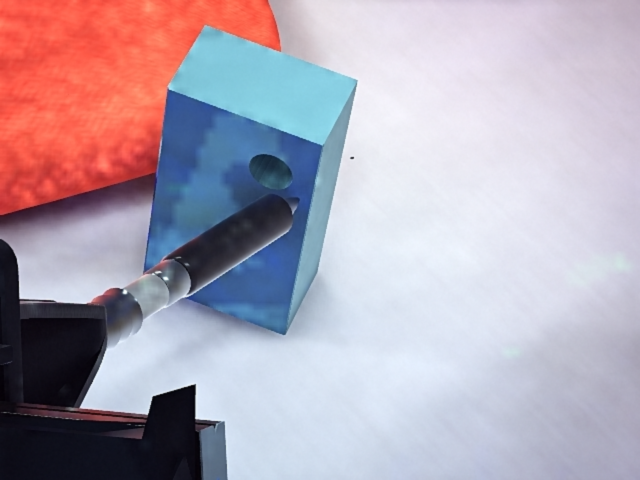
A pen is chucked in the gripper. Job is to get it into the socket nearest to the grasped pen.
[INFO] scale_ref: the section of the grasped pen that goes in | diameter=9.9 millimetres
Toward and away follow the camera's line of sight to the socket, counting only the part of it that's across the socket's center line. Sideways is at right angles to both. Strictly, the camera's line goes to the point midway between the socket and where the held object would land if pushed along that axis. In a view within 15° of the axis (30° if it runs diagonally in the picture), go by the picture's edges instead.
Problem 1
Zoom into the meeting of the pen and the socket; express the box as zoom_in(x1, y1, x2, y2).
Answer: zoom_in(180, 70, 440, 330)
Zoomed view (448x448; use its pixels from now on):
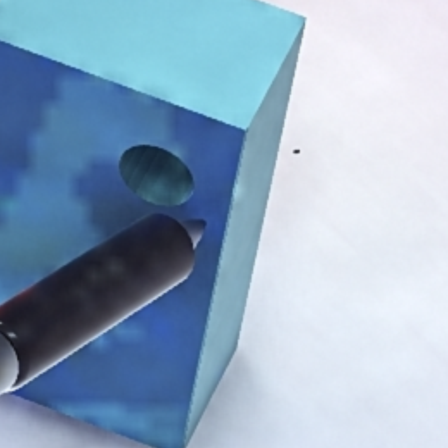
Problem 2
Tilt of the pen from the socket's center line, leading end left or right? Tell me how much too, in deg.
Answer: Right, 17 degrees
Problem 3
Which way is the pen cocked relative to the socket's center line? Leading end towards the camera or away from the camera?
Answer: Away
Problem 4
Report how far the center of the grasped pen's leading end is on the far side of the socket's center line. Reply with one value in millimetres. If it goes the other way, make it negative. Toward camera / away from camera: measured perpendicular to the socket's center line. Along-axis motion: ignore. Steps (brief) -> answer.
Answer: Leading end at [203, 222], socket at [156, 175]
Gap along the axis ≈ 0.8 mm
Pushed straight in, it lands at [205, 219]
Its miss has a component of 14.9 px away from the camera
Scale that way ≈ 5.04 px/mm
Offset = 14.9 / 5.04 = 3.0 mm
=> 3.0
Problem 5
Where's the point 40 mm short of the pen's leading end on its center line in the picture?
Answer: [43, 324]
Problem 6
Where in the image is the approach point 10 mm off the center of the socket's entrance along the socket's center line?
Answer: [129, 225]
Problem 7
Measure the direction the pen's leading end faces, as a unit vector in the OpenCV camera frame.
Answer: [0.49, -0.33, 0.80]
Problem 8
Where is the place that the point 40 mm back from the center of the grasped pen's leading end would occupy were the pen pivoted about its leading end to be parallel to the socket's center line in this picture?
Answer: [93, 429]
